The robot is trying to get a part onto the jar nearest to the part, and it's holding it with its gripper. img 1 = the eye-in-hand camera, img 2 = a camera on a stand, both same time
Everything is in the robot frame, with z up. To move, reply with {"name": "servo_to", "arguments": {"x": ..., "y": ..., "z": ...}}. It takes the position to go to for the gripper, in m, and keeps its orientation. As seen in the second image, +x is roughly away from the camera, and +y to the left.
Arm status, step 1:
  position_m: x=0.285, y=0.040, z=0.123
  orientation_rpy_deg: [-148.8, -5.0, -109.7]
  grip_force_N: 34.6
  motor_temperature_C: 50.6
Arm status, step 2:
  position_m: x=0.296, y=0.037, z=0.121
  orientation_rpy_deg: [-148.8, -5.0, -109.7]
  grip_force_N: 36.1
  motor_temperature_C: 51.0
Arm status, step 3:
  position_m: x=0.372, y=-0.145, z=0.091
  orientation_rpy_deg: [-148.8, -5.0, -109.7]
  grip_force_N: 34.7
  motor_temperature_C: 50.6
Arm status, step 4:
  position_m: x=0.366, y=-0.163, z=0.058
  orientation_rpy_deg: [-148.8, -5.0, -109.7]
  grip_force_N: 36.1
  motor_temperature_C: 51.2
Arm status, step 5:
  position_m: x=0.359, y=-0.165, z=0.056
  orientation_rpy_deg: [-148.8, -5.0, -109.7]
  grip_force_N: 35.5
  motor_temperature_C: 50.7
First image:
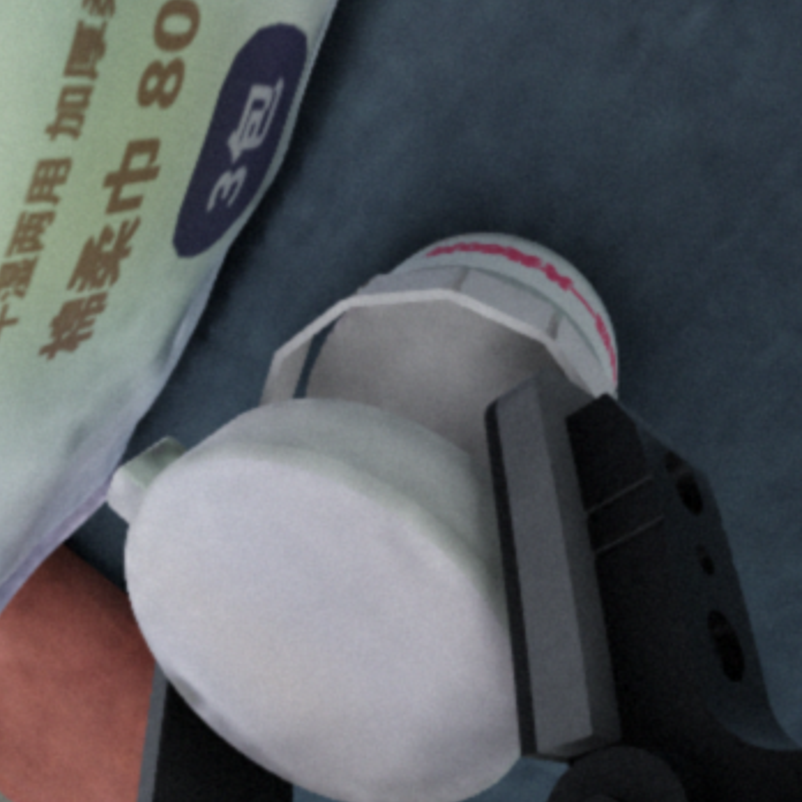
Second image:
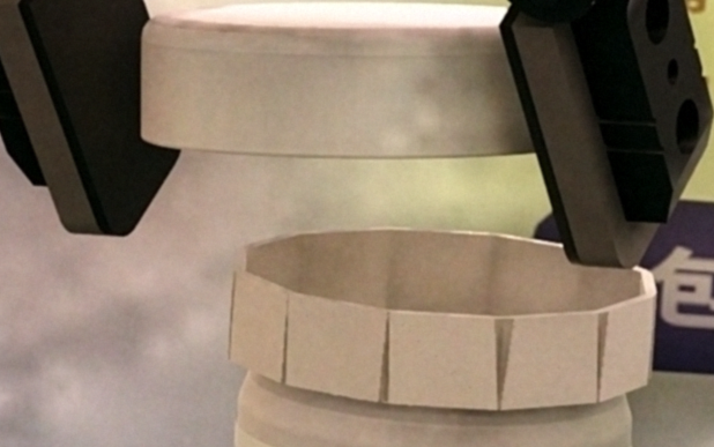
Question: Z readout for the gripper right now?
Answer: 0.056

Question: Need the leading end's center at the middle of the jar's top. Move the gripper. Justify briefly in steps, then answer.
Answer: Now at x=0.359, y=-0.165, z=0.056
Move by x=0.001, y=-0.010, z=-0.015
x: 0.359 + 0.001 = 0.360
y: -0.165 - 0.010 = -0.175
z: 0.056 - 0.015 = 0.041
Answer: {"name": "servo_to", "arguments": {"x": 0.360, "y": -0.175, "z": 0.041}}

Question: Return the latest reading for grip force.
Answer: 35.5 N
